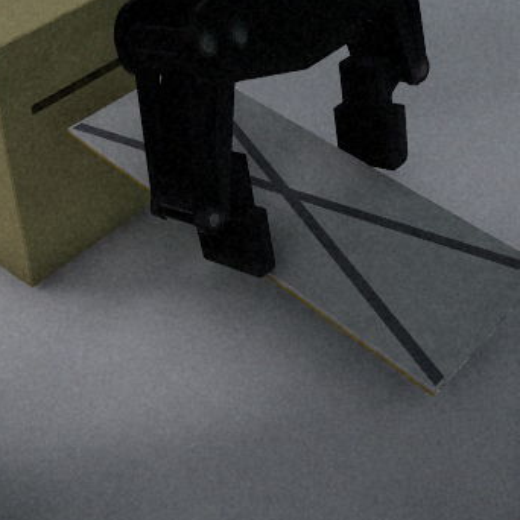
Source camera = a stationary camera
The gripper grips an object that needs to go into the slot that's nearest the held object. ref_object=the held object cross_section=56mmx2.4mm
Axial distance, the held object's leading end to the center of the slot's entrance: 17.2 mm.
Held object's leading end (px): (129, 95)
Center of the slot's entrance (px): (93, 76)
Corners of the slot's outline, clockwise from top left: (30, 106), (148, 40), (148, 49), (32, 115)
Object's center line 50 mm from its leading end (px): (248, 171)
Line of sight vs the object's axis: 58°
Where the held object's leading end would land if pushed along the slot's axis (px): (93, 81)
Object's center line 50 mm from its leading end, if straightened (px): (254, 142)

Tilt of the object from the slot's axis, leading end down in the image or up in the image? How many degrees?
Up, 10°

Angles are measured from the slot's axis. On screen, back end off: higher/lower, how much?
Lower, 10°

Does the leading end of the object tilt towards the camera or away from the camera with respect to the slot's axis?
Towards

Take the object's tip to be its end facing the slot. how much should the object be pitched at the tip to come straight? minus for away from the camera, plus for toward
-6°

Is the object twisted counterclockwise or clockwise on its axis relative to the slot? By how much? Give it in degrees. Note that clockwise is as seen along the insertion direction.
0°
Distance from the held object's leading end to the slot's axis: 2.0 mm
